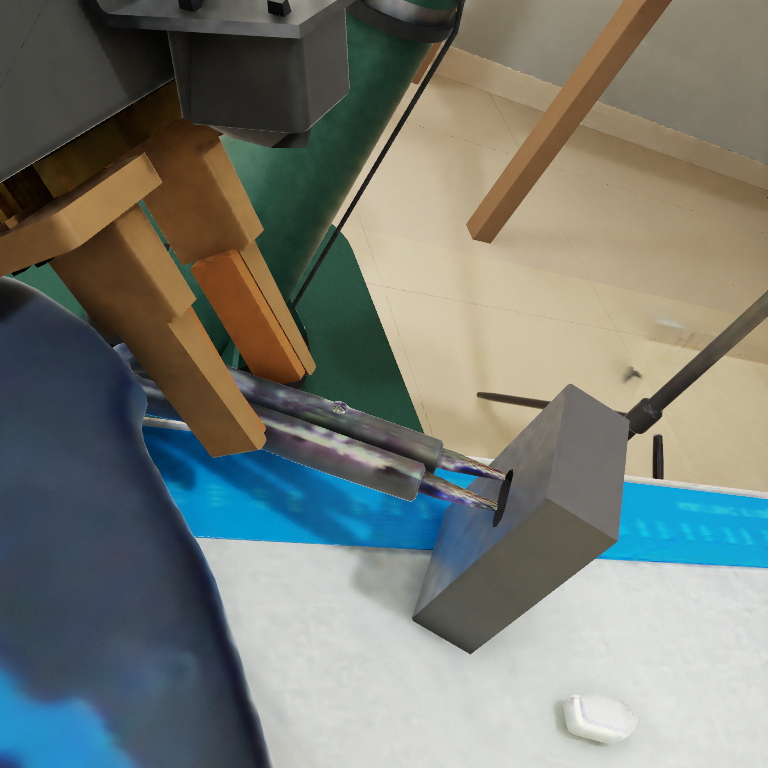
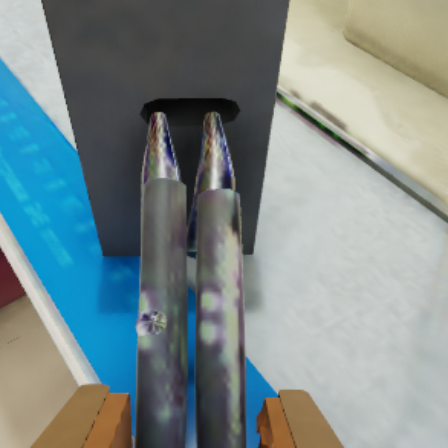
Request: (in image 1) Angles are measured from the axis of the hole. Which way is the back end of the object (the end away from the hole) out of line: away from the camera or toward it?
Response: Away from the camera

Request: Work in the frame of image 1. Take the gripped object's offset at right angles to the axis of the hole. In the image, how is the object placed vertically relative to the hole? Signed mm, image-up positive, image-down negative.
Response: +0.9 mm

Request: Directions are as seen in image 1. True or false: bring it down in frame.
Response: True

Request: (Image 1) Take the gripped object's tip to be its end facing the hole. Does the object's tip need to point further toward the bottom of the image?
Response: Yes

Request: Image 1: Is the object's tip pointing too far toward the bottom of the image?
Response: No
